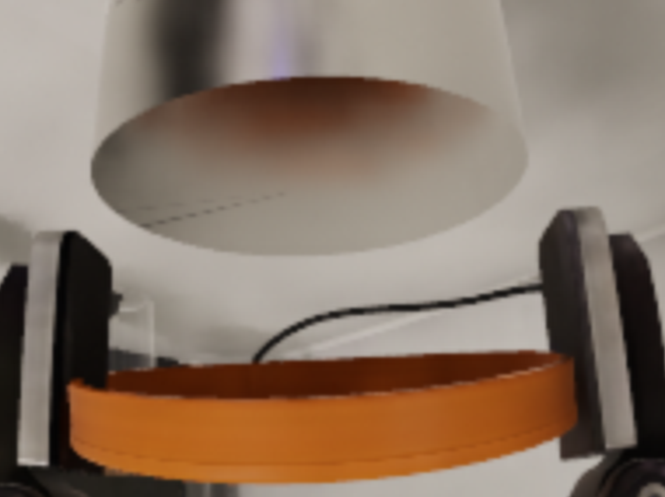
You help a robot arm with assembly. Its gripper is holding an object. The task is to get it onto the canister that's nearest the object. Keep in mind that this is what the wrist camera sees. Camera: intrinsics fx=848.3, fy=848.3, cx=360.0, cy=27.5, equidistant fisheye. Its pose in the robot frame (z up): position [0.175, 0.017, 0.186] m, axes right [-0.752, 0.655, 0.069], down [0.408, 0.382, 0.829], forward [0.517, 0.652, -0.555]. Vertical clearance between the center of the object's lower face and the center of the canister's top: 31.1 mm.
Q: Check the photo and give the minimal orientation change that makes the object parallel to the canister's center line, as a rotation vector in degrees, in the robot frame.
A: [11, -10, 0]
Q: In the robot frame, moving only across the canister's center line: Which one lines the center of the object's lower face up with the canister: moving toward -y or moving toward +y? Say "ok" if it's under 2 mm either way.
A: ok
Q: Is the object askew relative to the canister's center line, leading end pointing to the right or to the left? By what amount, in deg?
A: 0°
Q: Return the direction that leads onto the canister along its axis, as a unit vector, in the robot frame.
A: [0.00, 0.00, -1.00]
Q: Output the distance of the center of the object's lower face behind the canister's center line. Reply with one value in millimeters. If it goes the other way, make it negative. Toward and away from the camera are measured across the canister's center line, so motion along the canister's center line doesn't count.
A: 0.7
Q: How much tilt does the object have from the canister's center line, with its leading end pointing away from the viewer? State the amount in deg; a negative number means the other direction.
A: -15
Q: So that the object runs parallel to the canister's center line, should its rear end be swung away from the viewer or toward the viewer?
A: toward
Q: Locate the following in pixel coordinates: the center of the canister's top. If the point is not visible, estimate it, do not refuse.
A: [310, 187]
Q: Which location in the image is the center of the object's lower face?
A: [320, 373]
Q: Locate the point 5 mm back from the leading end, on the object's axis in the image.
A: [322, 404]
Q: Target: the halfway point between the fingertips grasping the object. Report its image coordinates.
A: [313, 188]
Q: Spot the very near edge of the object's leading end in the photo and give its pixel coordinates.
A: [322, 398]
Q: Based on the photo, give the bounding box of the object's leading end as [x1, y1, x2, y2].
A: [68, 350, 572, 400]
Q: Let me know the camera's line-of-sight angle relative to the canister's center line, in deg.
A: 67°
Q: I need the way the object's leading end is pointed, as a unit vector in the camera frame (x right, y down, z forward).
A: [-0.06, -0.94, 0.32]
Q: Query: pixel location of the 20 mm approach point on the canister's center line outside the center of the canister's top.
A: [316, 303]
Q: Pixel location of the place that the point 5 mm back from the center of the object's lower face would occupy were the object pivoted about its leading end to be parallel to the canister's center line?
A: [322, 404]
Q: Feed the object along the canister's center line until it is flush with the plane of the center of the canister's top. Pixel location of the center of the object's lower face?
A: [311, 189]
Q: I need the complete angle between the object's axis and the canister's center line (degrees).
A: 15°
